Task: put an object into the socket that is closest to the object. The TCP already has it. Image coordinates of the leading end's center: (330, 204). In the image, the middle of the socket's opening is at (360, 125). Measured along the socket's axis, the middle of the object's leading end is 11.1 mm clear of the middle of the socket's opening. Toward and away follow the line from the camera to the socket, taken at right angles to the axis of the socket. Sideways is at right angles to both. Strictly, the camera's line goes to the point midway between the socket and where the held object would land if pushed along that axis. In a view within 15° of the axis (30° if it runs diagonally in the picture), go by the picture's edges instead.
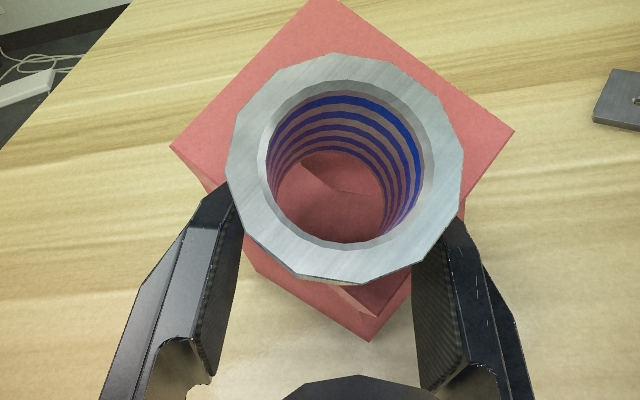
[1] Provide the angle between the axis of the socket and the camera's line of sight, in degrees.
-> 24°
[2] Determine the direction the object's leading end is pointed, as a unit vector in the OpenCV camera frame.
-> [-0.05, 0.20, 0.98]
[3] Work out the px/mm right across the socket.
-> 2.9
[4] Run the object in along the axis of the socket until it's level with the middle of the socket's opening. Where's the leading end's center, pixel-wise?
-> (327, 211)
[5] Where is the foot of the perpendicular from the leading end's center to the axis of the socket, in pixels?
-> (365, 111)
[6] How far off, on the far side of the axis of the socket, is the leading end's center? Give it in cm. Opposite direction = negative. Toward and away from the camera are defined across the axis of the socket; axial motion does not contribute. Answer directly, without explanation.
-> -3.24
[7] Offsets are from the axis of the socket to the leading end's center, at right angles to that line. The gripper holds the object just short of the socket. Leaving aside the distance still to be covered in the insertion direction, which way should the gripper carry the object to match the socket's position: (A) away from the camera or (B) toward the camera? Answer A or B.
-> A
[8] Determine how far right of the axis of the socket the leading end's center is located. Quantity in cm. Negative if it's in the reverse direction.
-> -0.01
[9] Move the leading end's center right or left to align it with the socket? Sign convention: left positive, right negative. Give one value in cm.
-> -0.01
